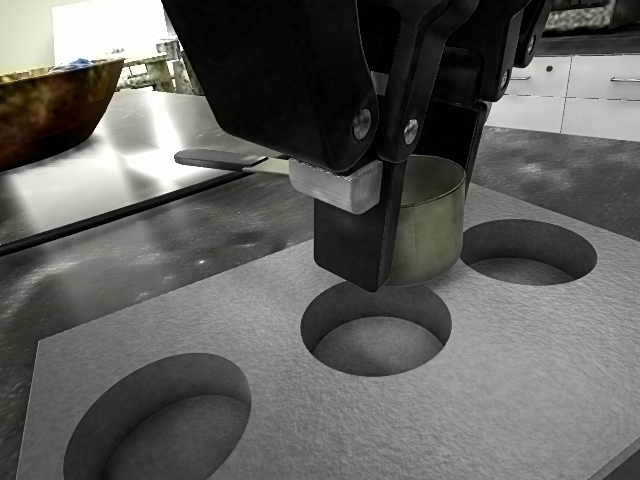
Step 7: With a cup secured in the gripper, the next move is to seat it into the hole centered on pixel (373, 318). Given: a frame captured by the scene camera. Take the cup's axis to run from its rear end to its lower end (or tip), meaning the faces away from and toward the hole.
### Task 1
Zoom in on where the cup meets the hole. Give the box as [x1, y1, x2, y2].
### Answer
[260, 190, 550, 480]
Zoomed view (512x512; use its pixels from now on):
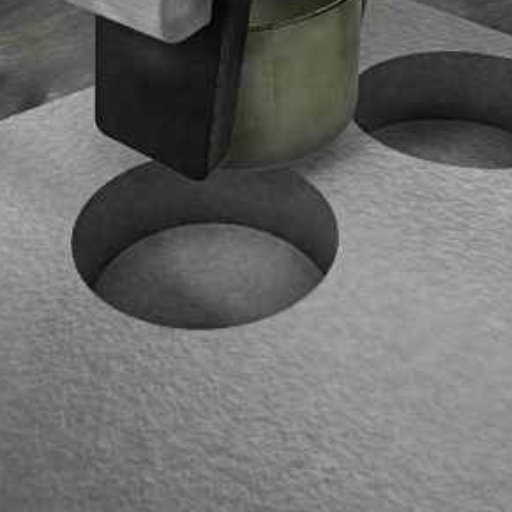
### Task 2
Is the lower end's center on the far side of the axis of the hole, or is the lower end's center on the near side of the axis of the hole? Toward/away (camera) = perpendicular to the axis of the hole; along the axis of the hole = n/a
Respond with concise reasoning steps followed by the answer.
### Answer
Lower end at [242, 118], hole at [201, 226]
Gap along the axis ≈ 4.2 mm
Pushed straight in, it lands at [243, 137]
Its miss has a component of 86.3 px to the far side
Scale that way ≈ 3.49 px/mm
Offset = 86.3 / 3.49 = 24.7 mm
So: far side
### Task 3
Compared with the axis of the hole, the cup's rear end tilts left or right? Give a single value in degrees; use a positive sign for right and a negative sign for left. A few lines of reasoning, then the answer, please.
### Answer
Lower end at [242, 118]
10 mm back along its center line: [238, 71]
If it were straight, that would be at [240, 71]
The difference has a component of 1.2 px left
At about 5.72 px/mm, that's 1.2 / 5.72 = 0.2 mm
Its rear end leans asin(0.2 / 10) = 1° that way, so its lower end points right
So: -1
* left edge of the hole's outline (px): [72, 231]
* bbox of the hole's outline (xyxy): [72, 151, 338, 329]
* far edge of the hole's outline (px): [199, 151]
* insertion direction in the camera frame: [0.13, 0.87, 0.48]
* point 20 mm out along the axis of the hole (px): [191, 120]
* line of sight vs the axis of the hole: 50°
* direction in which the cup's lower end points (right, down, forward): [0.15, 0.87, 0.48]
